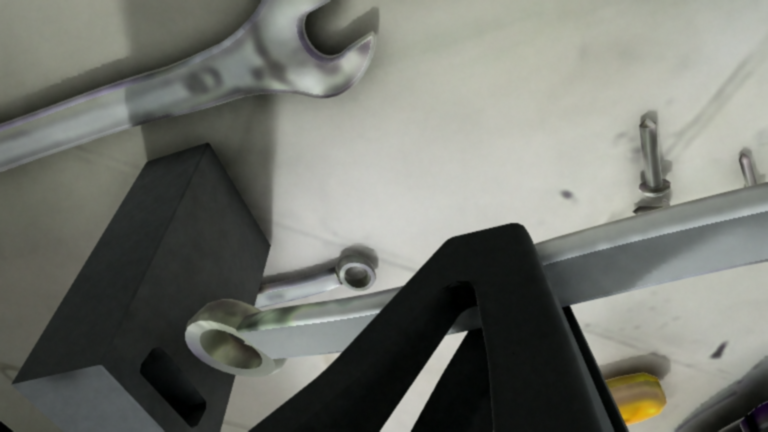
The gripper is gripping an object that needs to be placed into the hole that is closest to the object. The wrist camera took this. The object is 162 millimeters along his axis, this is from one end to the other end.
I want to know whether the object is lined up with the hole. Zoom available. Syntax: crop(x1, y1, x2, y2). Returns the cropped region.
crop(30, 2, 460, 432)
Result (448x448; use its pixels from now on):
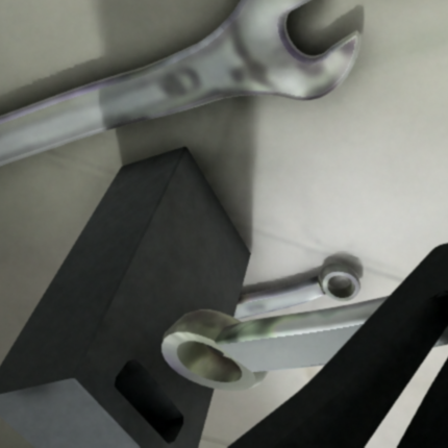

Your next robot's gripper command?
Tilt the object's back end 16° to the far side, pivoting on its leading end. Shift the object 8.1 mm toward the bottom of the picture and 2.3 mm to the near side. Then push it straight in.

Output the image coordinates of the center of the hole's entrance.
x=152, y=401

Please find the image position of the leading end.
x=180, y=358

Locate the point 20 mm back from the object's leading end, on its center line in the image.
x=245, y=343

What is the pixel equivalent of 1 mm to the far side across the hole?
2.7

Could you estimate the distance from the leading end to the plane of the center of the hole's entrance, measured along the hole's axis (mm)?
7.3

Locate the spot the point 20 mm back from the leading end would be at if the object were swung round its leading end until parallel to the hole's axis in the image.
x=260, y=340

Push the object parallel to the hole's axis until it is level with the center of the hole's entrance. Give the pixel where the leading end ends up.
x=152, y=364
